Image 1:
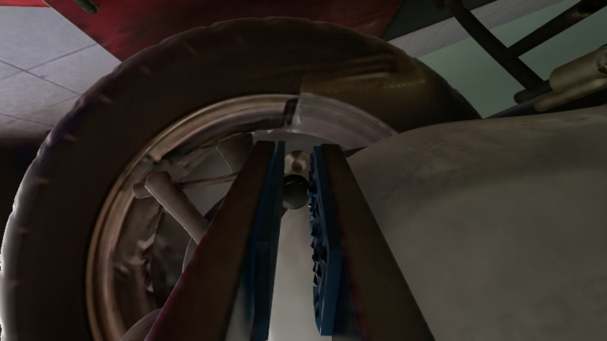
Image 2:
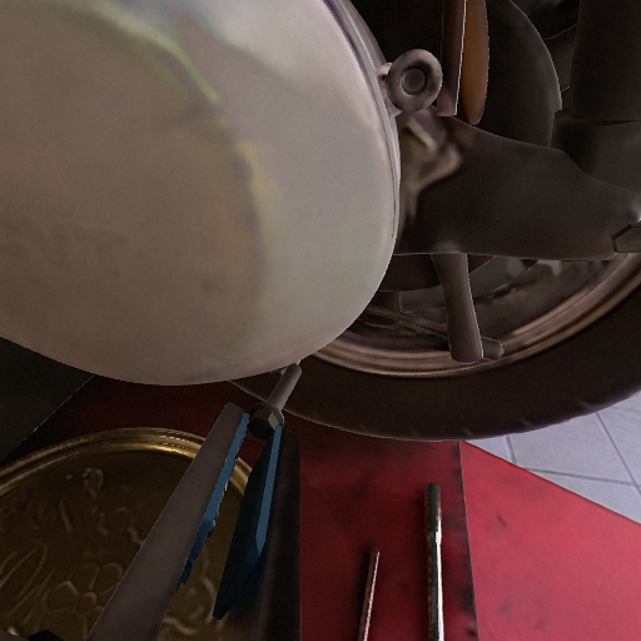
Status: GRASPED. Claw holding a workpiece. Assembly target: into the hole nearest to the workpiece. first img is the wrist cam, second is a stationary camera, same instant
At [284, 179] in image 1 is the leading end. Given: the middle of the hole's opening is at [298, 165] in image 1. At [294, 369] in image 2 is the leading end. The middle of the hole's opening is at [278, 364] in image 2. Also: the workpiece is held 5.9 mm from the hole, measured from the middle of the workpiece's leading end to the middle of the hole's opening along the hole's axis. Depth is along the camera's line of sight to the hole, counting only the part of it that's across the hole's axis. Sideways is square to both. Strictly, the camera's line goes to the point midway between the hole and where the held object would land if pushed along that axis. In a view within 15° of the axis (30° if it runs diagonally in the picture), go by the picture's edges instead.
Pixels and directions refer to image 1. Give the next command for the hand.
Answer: Swing the workpiece's back end 5 degrees left and 9 degrees toward the top of the picture, pivoting on its leading end. Shift the workpiece 6.5 mm right and 6.5 mm toward the top of the picture. Then push it straight in.
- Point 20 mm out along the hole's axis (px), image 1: [300, 162]
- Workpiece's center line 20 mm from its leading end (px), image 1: [289, 185]
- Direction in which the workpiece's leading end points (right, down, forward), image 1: [-0.15, -0.10, 0.98]
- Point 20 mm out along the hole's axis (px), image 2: [264, 396]
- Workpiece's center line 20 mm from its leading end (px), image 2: [279, 395]
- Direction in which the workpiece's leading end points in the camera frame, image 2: [0.21, -0.36, 0.91]
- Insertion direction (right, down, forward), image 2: [0.20, -0.53, 0.83]
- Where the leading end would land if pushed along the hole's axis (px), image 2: [298, 360]
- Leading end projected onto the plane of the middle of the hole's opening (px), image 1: [284, 179]

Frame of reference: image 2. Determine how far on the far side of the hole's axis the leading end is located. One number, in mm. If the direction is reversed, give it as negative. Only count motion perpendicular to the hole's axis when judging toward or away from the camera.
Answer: -6.2

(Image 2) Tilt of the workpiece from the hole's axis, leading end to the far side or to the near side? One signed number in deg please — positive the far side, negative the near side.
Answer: 10

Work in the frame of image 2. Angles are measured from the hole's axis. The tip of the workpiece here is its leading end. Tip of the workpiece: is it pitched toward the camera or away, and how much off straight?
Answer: Away, 10°
